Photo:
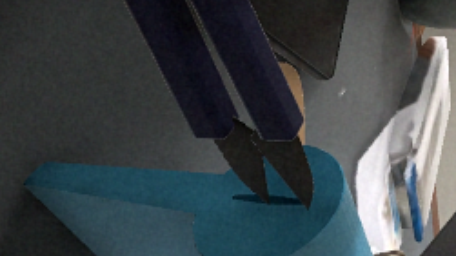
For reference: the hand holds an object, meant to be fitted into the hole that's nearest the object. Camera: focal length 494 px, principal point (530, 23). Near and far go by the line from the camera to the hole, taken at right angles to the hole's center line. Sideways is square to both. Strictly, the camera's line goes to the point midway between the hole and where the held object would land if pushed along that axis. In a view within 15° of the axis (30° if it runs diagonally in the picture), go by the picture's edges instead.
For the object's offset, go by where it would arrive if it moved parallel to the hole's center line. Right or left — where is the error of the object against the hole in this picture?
Right
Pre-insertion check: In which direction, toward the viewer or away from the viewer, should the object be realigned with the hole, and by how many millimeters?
Away from the viewer, 8 mm
